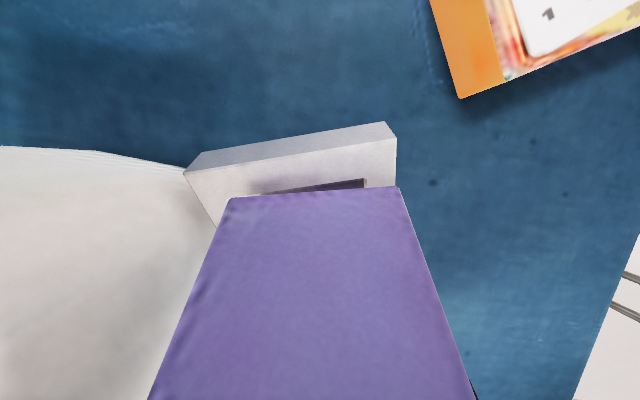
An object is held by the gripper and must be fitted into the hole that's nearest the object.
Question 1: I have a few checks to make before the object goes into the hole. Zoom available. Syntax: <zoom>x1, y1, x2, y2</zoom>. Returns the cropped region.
<zoom>140, 30, 510, 400</zoom>
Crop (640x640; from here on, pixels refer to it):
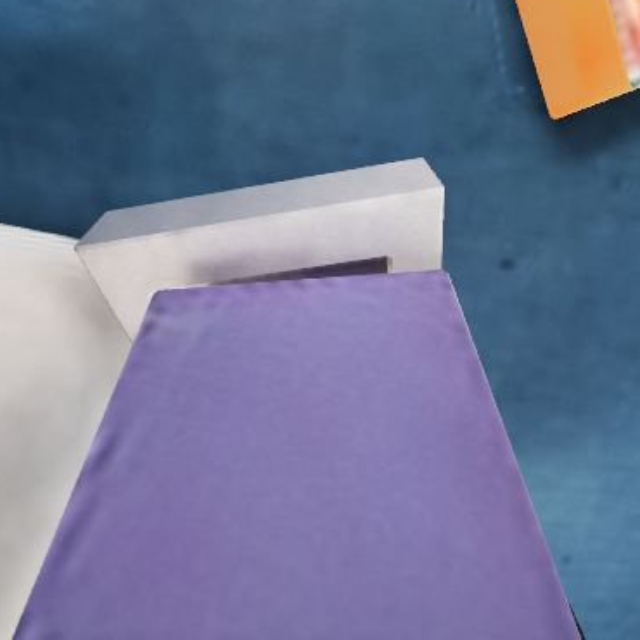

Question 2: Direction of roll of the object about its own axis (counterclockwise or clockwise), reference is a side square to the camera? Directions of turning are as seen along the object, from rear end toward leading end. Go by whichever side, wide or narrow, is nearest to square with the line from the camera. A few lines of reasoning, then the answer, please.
Across its leading end, its midline runs from (198, 371) to (429, 360)
Square to the camera, that would run from (196, 365) to (427, 366)
So it's rolled about 5° counterclockwise
So: Counterclockwise

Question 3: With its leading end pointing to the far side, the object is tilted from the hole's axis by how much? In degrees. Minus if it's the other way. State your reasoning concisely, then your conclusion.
If it were straight, the object would be seen about 47° from end-on
It's seen about 54° from end-on
Its rear end leans 54 - 47 = 7° to the far side, so its leading end points to the near side
So: -7

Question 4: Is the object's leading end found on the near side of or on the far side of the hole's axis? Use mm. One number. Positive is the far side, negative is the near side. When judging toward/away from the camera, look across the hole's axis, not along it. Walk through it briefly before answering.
Leading end at (311, 366), hole at (291, 363)
Gap along the axis ≈ 10.5 mm
Pushed straight in, it lands at (311, 341)
Its miss has a component of 22.1 px to the near side
Scale that way ≈ 2.16 px/mm
Offset = 22.1 / 2.16 = 10.2 mm
So: -10.2

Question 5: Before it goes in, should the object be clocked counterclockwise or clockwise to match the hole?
counterclockwise
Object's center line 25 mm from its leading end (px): (311, 446)
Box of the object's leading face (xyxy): [156, 265, 447, 429]
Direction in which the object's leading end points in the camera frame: [0.00, -0.69, 0.72]
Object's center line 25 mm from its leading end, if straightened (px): (312, 440)
